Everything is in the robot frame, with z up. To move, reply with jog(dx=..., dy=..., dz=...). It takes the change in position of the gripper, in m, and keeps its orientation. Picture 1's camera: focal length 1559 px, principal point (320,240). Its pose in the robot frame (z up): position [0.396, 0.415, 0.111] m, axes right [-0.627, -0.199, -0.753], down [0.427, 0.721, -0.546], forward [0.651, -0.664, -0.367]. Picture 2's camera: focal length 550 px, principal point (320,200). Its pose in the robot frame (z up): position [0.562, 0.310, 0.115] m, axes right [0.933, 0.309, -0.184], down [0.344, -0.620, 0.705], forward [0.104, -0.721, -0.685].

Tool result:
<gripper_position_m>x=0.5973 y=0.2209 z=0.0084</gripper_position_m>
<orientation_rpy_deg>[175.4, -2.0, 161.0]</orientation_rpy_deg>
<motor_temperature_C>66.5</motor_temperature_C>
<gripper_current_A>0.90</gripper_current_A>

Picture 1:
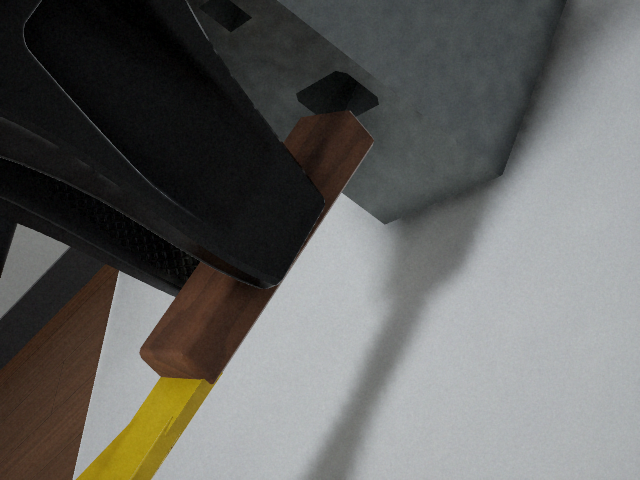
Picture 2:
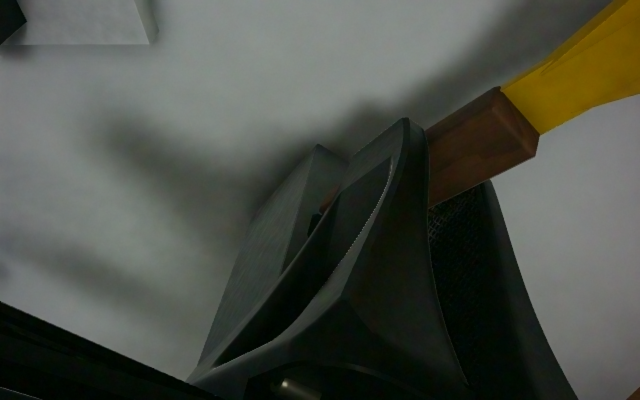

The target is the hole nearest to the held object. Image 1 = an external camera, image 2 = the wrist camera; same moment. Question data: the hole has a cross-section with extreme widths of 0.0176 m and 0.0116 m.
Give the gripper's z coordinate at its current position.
0.0084
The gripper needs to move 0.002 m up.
jog(dx=0.0000, dy=0.0000, dz=0.0020)
